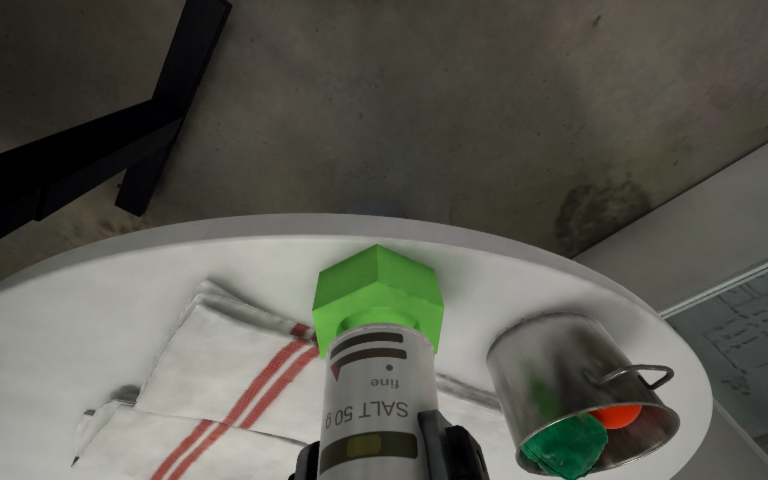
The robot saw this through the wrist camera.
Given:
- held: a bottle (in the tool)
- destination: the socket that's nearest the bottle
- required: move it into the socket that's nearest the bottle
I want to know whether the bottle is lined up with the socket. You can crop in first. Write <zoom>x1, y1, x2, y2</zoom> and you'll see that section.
<zoom>150, 50, 580, 480</zoom>
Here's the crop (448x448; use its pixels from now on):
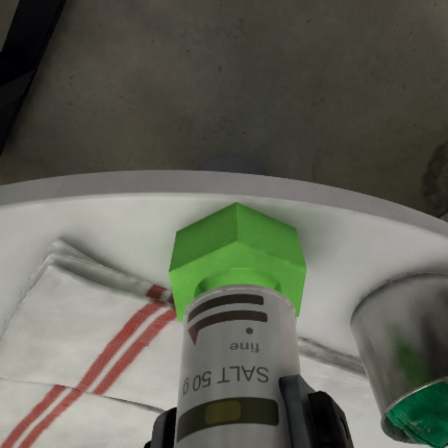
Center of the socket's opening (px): [238, 296]
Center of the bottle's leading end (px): [239, 318]
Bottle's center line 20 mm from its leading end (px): [241, 367]
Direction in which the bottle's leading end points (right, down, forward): [-0.03, -0.57, 0.82]
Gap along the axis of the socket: 32.1 mm
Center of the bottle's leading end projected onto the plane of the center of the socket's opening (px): [237, 261]
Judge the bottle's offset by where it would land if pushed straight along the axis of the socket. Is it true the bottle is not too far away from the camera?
Yes
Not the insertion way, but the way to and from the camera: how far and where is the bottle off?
26.9 mm too close to the camera
